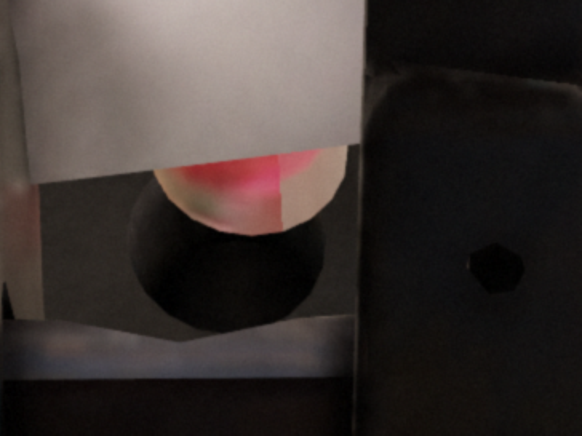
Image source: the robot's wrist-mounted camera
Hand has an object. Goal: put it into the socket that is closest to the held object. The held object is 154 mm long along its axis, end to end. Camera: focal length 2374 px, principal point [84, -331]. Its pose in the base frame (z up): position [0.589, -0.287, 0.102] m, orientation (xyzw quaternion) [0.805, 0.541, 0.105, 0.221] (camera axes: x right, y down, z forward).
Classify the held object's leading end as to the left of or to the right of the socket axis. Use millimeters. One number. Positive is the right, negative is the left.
+3.8

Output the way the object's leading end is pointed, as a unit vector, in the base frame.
[0.89, -0.30, -0.34]

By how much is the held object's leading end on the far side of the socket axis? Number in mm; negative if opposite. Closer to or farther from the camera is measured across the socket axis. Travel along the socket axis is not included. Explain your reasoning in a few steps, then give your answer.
Leading end at [248, 149], socket at [225, 239]
Gap along the axis ≈ 40.8 mm
Pushed straight in, it lands at [268, 297]
Its miss has a component of 64.2 px nearer to the camera
Scale that way ≈ 8.58 px/mm
Offset = 64.2 / 8.58 = 7.5 mm
Answer: -7.5

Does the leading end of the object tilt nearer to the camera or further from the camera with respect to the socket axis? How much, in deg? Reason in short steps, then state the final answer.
If it were straight, the object would be seen about 24° from end-on
It's seen about 31° from end-on
Its back end leans 31 - 24 = 7° further from the camera, so its leading end points nearer to the camera
Answer: nearer, 7 deg

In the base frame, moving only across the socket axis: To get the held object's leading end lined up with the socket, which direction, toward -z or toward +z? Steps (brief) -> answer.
Move to the right ≈ -3.8 mm, along [0.25, 0.96, -0.11]
Move further from the camera ≈ 7.5 mm, along [-0.47, 0.02, -0.88]
z: -3.8 × -0.11 + 7.5 × -0.88 = -6.2 mm
Answer: -z

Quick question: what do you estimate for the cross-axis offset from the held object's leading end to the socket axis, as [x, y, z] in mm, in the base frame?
[-4.5, -3.5, -6.2]

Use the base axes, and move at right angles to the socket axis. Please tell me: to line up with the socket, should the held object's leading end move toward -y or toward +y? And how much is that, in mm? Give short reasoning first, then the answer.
Move to the right ≈ -3.8 mm, along [0.25, 0.96, -0.11]
Move further from the camera ≈ 7.5 mm, along [-0.47, 0.02, -0.88]
y: -3.8 × 0.96 + 7.5 × 0.02 = -3.5 mm
Answer: -y, 3.5 mm

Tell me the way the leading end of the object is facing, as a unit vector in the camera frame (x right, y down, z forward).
[0.10, 0.67, 0.74]
